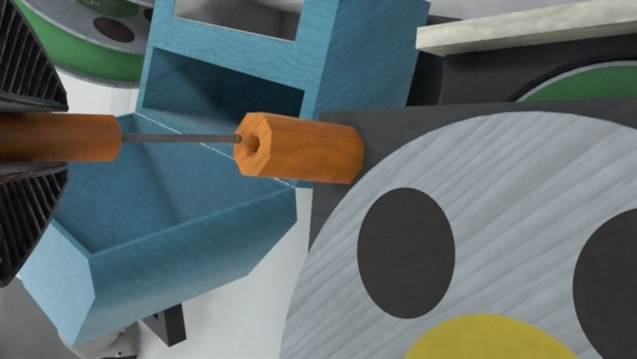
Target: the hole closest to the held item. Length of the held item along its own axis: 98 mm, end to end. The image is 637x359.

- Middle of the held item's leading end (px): (241, 138)
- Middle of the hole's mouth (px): (251, 144)
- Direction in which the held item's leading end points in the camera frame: [0.75, -0.03, 0.66]
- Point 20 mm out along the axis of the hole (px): (202, 138)
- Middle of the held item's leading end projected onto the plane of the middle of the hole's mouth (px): (243, 139)
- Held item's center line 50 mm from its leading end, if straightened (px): (106, 121)
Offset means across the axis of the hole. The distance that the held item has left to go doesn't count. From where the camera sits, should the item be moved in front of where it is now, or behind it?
in front
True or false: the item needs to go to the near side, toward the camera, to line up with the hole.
True
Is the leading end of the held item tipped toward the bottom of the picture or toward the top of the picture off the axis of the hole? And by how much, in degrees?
Up, 5.5 degrees
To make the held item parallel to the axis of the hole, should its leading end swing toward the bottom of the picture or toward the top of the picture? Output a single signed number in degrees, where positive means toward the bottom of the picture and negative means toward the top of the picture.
+5.5
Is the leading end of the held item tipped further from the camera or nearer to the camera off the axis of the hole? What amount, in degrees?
Further, 0.9 degrees
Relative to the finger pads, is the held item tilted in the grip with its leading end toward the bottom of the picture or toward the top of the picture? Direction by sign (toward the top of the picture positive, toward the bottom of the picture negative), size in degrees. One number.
0.0
